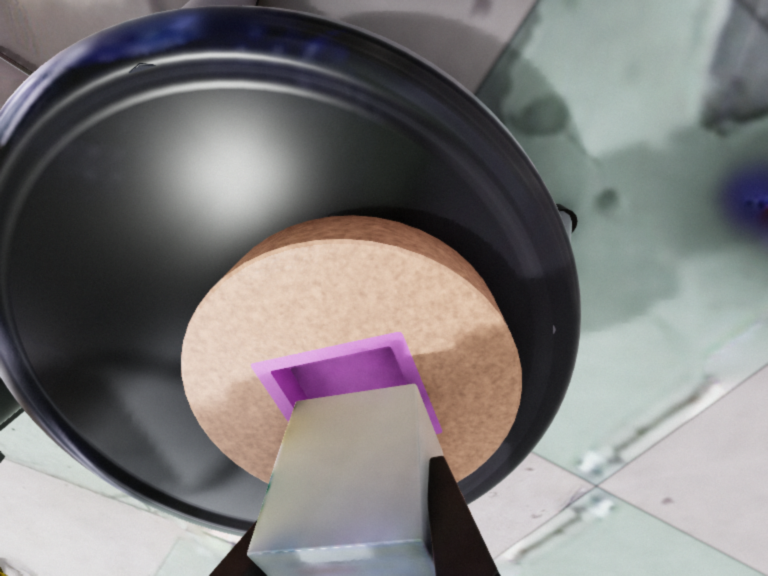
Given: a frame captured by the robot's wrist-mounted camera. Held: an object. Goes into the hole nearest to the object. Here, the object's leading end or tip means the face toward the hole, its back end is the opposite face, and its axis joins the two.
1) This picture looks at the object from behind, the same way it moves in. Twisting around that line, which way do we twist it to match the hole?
Counterclockwise.

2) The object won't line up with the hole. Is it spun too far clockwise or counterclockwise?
It's spun 2° too far clockwise.

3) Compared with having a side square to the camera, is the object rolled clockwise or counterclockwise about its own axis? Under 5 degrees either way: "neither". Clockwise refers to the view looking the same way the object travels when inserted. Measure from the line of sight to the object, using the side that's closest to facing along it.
Counterclockwise

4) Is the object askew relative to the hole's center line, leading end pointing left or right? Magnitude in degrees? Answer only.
0 degrees

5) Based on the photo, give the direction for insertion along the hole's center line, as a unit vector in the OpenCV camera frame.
[0.04, -0.45, 0.89]

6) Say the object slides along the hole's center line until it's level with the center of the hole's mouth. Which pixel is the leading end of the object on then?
(374, 401)

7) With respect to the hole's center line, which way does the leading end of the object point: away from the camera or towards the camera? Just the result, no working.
Towards

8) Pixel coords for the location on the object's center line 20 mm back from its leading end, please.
(366, 488)

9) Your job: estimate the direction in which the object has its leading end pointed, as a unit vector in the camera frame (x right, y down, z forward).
[0.05, -0.50, 0.87]

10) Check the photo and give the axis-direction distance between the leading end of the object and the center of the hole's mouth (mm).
12

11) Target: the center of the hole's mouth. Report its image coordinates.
(350, 399)

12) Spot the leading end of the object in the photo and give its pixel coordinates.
(372, 428)

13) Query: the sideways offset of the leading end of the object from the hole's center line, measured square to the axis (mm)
8
